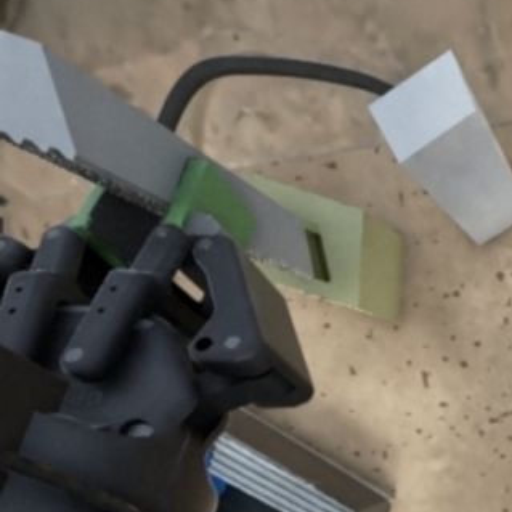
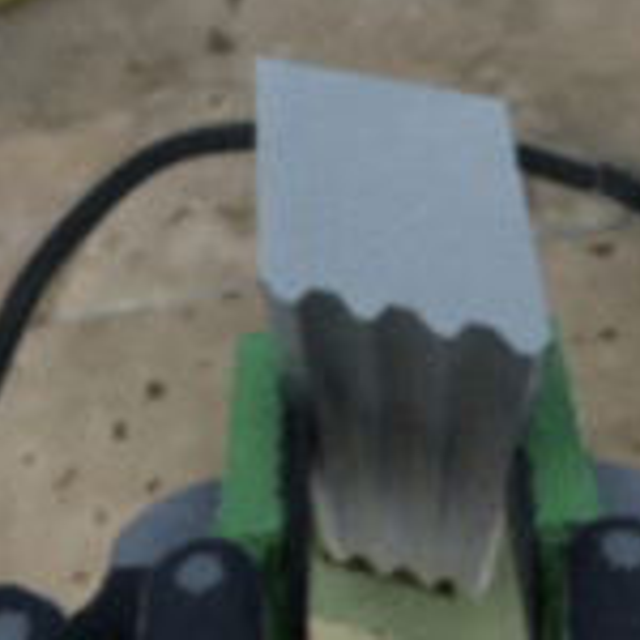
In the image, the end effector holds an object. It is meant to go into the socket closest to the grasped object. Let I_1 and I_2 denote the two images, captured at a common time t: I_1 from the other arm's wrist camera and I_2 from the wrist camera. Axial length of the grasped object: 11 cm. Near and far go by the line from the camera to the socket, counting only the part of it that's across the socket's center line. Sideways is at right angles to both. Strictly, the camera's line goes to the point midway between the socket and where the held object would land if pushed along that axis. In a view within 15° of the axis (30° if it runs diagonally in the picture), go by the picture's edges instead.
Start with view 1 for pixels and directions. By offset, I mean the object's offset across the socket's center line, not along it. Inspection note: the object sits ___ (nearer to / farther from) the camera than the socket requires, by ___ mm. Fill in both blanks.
Nearer to, 4.6 mm

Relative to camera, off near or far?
Near
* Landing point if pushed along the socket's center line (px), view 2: (397, 511)
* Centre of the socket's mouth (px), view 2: (378, 492)

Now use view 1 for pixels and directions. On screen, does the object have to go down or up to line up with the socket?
Up

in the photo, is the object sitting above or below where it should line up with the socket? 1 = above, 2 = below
2
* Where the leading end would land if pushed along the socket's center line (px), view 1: (306, 253)
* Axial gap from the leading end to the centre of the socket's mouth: 19.5 mm

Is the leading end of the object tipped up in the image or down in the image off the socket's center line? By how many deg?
Down, 4.1 deg
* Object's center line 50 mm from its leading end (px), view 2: (392, 393)
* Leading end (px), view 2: (395, 490)
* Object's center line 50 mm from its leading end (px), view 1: (195, 193)
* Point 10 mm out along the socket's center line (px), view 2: (376, 482)
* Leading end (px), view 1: (281, 242)
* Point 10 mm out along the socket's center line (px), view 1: (286, 240)
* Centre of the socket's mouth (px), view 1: (299, 246)

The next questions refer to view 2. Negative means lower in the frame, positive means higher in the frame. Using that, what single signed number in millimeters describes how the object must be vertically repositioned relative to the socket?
+3.3 mm
